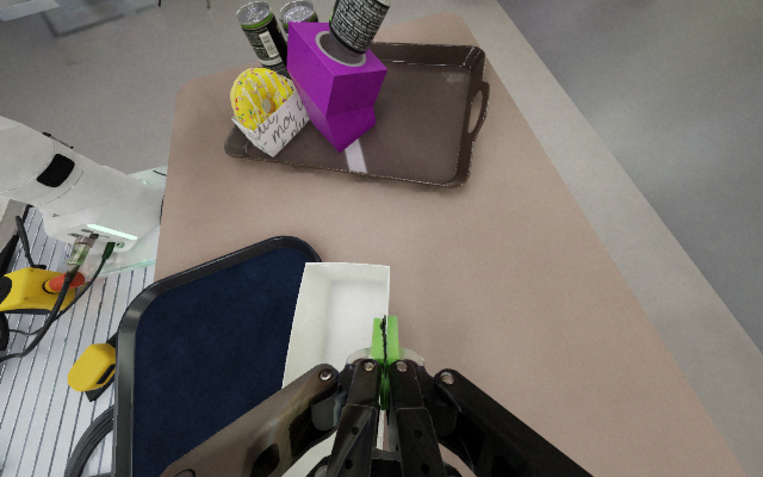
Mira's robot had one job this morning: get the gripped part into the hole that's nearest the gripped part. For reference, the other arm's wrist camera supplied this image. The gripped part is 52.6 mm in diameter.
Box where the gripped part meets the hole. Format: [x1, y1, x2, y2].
[270, 0, 390, 120]
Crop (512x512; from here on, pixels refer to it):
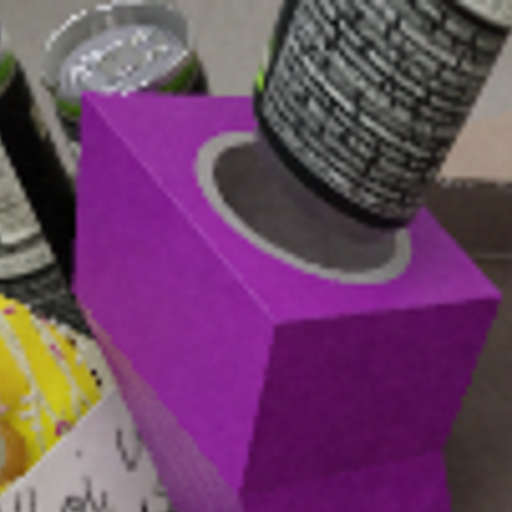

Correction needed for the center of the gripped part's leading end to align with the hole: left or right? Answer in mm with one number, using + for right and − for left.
-3.0

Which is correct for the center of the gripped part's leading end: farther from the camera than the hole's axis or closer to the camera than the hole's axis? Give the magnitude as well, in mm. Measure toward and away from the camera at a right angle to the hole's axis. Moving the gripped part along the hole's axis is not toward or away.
Can't tell exactly from this view: somewhere between 3.0 mm closer and 9.0 mm farther. A closer look or another angle would help.

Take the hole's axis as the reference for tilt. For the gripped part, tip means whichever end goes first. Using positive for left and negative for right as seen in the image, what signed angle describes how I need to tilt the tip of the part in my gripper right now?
-11.3°

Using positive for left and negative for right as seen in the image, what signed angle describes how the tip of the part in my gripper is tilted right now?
11.3°

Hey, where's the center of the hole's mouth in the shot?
[307, 206]

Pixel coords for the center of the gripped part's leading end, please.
[323, 186]

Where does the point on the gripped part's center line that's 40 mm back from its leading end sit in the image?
[388, 36]

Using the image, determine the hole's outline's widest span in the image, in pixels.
202 px

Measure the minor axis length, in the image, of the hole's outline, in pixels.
96 px

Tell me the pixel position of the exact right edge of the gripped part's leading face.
[387, 234]

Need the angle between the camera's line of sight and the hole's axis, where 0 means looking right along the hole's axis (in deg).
64.0 degrees

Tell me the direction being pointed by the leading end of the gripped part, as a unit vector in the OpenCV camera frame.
[-0.55, 0.40, 0.73]

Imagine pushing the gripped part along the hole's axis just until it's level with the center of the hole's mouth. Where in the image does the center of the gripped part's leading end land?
[318, 208]
